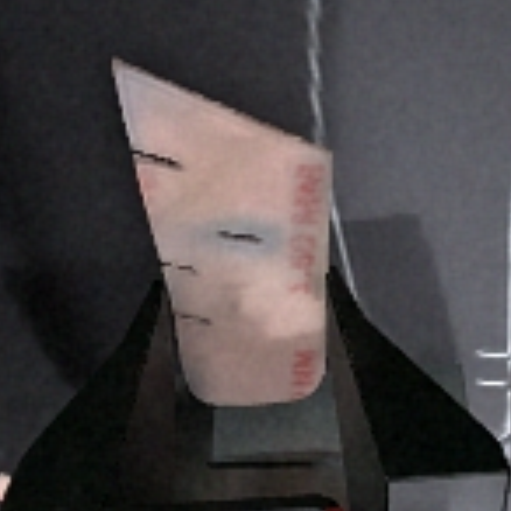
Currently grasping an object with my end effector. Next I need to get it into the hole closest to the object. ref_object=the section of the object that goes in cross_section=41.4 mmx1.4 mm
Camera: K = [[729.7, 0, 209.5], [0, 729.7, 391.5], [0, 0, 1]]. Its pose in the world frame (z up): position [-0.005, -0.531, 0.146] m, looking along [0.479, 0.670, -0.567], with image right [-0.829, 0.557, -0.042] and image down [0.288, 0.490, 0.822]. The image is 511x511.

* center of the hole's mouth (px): (274, 464)
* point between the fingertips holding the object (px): (249, 317)
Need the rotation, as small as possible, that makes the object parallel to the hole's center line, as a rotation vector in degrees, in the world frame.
[-4, 2, 0]
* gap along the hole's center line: 13 mm
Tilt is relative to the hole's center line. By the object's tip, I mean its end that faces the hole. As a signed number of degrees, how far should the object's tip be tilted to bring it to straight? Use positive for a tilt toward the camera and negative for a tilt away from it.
-5°
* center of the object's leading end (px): (261, 402)
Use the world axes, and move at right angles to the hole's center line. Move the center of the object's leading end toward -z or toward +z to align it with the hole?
+z
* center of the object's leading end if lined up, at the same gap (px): (269, 442)
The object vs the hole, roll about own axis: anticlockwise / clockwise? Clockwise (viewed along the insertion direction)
anticlockwise
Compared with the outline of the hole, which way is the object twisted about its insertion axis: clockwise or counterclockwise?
It's twisted counterclockwise.
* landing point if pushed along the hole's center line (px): (266, 424)
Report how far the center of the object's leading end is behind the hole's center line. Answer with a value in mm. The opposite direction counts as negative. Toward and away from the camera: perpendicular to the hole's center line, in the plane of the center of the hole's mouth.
+15
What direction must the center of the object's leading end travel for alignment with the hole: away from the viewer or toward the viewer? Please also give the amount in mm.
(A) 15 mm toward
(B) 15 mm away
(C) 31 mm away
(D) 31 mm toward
A
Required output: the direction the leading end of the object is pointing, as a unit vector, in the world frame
[0.39, 0.92, 0.08]
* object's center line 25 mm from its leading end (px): (250, 346)
